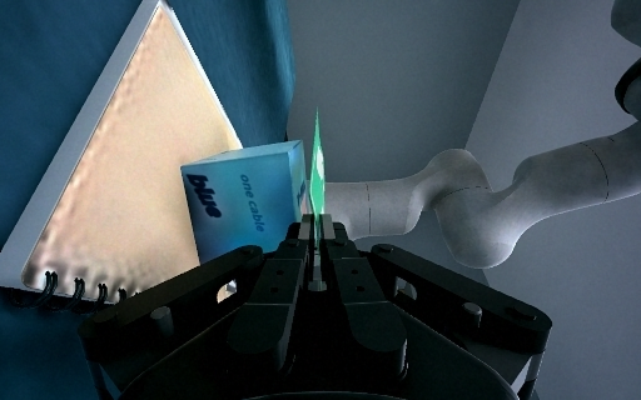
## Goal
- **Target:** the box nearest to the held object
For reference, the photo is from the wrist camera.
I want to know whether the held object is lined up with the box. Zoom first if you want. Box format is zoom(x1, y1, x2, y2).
zoom(200, 100, 430, 330)
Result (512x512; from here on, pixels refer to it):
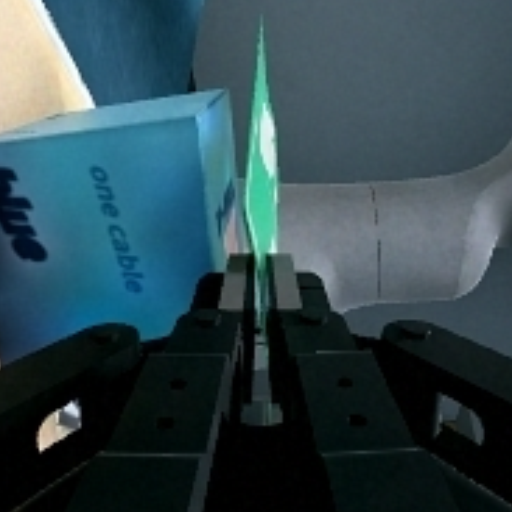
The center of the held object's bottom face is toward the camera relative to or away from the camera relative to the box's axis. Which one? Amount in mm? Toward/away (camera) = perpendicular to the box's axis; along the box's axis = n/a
Can't tell exactly from this view: probably between 6.0 mm toward and 24.0 mm away. A closer look or another angle would help.
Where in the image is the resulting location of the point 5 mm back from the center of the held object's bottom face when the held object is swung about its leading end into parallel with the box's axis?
(264, 211)
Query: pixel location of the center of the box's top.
(227, 212)
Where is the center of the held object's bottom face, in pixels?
(248, 212)
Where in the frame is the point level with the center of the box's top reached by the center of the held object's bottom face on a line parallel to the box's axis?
(228, 213)
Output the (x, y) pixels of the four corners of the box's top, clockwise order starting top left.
(198, 109), (230, 87), (246, 275), (224, 373)
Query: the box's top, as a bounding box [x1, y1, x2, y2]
[198, 87, 246, 373]
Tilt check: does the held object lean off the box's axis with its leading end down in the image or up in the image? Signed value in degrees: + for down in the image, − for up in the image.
-1
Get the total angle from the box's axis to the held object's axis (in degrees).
1°
